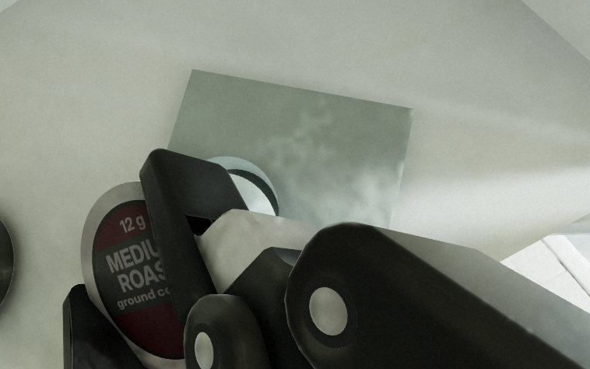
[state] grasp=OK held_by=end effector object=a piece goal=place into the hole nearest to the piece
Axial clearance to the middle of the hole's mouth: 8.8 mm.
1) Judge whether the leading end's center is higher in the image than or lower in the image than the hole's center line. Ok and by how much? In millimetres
Lower, 5.4 mm

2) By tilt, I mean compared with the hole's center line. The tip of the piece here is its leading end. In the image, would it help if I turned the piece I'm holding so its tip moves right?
No

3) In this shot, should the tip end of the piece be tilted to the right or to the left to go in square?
It should be tilted to the left.

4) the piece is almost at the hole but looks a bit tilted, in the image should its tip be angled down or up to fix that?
its tip should be angled down.

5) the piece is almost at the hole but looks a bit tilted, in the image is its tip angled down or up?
its tip is angled up.

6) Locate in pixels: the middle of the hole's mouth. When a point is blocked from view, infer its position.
(222,209)

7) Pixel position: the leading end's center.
(229,222)

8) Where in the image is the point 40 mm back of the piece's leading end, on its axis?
(161,270)

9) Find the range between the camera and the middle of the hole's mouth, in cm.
13.8 cm

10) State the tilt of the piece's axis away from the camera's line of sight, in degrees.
32.4°

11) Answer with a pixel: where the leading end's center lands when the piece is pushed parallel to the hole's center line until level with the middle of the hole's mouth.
(232,223)

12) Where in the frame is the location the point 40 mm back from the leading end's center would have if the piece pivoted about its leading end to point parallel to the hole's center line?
(207,215)
